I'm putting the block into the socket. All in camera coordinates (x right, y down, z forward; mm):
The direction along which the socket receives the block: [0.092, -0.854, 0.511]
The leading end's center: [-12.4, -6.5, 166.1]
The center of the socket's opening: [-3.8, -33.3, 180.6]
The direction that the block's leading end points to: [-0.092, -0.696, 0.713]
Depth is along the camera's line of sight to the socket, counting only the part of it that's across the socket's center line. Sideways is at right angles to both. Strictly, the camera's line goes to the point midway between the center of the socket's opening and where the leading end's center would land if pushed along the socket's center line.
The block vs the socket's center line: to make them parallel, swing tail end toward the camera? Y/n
No
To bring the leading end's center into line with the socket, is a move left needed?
No
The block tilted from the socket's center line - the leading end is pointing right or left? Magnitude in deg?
Left, 8.4 deg
